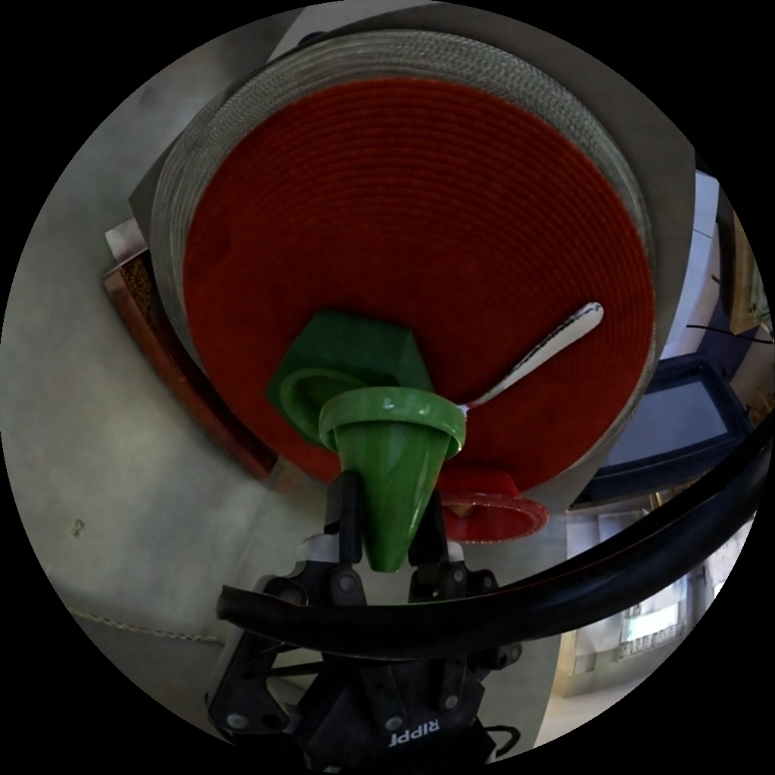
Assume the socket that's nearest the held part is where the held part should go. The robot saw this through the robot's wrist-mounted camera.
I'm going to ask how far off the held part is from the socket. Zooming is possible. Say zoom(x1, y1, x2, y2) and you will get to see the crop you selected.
zoom(240, 230, 650, 640)
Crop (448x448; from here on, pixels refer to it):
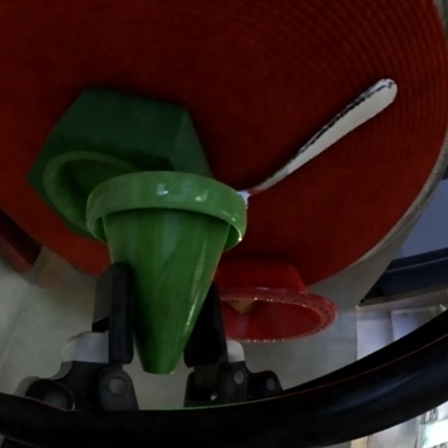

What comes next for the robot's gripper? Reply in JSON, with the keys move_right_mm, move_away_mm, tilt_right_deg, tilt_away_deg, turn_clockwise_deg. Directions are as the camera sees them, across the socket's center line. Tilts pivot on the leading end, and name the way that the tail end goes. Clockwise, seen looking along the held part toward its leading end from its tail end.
{"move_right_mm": -27.8, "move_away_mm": 31.4, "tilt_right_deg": -13, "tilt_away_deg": -9, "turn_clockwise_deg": 0}

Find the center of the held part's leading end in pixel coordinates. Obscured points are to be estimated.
(166, 210)

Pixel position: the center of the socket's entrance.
(108, 206)

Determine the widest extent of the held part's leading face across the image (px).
157 px

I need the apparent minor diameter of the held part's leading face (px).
66 px

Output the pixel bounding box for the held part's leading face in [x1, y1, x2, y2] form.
[89, 169, 245, 235]

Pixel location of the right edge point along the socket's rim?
(168, 228)

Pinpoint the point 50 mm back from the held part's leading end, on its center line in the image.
(161, 324)

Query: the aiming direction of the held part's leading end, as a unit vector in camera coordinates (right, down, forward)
[0.05, -0.85, 0.52]

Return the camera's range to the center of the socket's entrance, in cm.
16.4 cm

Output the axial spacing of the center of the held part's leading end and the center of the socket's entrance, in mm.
11 mm

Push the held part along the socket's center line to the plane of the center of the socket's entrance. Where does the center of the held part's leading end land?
(172, 192)

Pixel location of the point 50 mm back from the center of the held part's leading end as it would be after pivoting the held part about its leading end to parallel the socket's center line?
(135, 317)
